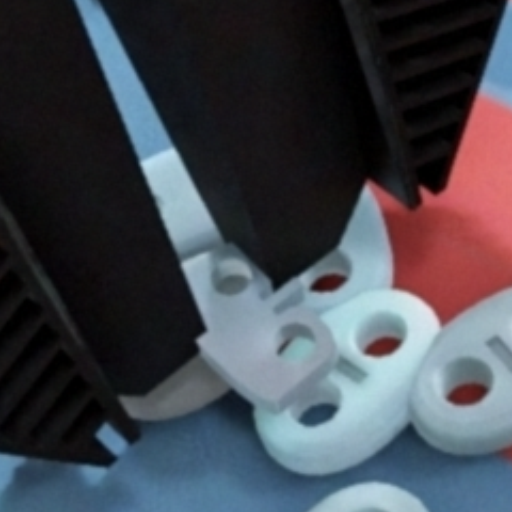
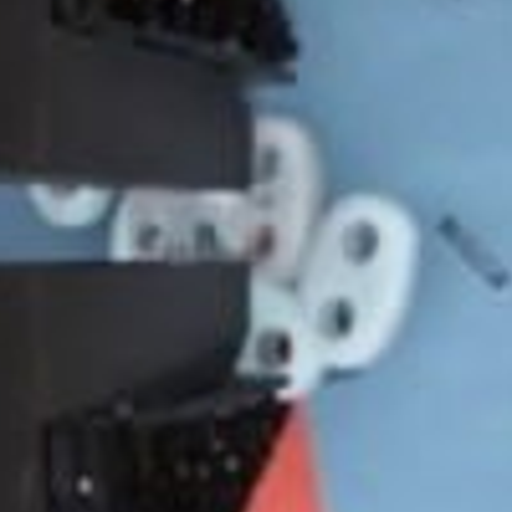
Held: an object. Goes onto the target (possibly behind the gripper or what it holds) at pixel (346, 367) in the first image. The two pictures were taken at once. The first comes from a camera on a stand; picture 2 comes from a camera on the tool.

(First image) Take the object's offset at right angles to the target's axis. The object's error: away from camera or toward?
Away from the camera.
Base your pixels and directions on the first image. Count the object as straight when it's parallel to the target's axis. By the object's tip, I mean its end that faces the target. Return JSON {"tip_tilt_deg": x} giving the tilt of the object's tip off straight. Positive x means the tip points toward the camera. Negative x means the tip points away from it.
{"tip_tilt_deg": -6.8}
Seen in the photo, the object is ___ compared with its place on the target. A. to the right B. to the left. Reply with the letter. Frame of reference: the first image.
B
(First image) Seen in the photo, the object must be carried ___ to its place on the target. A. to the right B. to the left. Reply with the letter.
A
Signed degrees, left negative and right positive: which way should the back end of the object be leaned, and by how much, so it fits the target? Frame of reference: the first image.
-3.8°
